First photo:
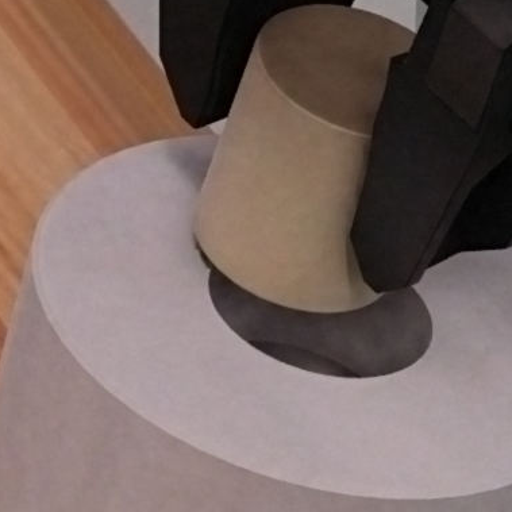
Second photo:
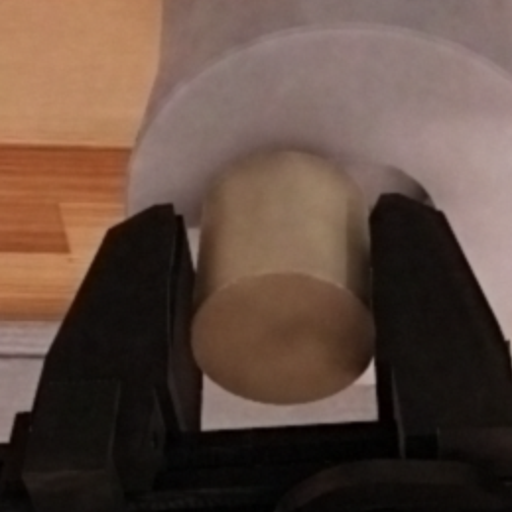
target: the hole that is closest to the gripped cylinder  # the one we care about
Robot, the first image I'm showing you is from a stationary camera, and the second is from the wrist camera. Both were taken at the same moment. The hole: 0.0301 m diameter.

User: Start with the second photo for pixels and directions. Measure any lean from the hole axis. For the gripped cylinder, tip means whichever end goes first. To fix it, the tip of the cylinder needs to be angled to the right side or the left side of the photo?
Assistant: It needs to be angled to the right side.
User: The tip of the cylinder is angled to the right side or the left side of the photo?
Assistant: It is angled to the left side.
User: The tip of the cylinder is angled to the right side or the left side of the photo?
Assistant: It is angled to the left side.
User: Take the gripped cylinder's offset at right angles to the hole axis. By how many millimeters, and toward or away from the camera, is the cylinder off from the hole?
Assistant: 2 mm toward the camera.
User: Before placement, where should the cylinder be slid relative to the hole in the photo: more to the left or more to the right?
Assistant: It should be slid more to the right.
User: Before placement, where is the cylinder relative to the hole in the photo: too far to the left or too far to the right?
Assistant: It's too far to the left.
